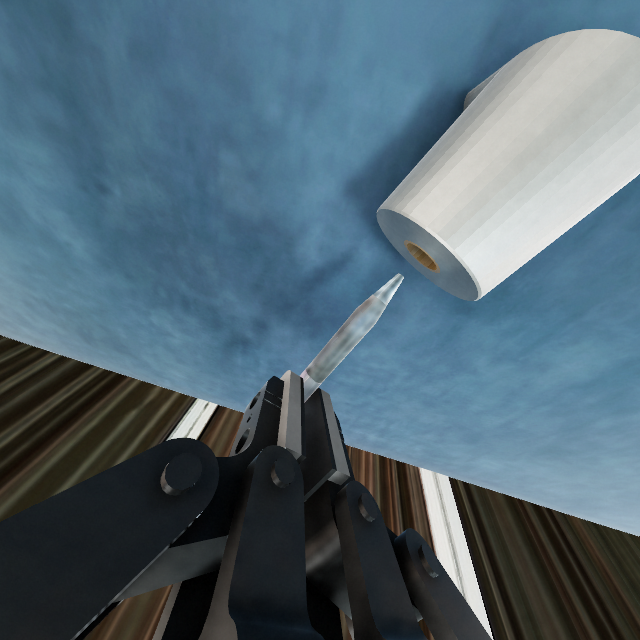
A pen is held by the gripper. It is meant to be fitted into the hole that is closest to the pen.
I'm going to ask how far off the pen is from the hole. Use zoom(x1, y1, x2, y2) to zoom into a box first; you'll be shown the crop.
zoom(340, 210, 460, 330)
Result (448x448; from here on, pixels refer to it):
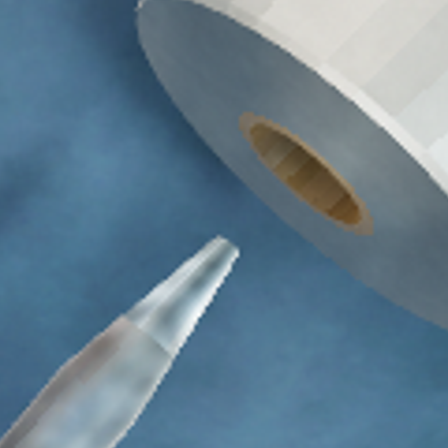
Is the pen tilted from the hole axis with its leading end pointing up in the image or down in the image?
Up
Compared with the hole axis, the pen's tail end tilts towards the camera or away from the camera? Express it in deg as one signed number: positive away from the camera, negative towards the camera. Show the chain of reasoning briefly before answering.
If it were straight, the pen would be seen about 83° from end-on
It's seen about 76° from end-on
Its tail end leans 83 - 76 = 7° towards the camera, so its leading end points away from the camera
Answer: -7
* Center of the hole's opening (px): (303, 175)
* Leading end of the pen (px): (228, 245)
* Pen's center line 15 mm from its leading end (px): (130, 356)
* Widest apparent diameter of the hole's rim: 146 px
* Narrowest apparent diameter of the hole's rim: 38 px
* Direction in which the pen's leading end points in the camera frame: [0.63, -0.76, -0.17]
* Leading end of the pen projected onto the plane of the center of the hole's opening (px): (298, 178)
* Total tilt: 9 deg
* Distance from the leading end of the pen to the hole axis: 2.1 mm
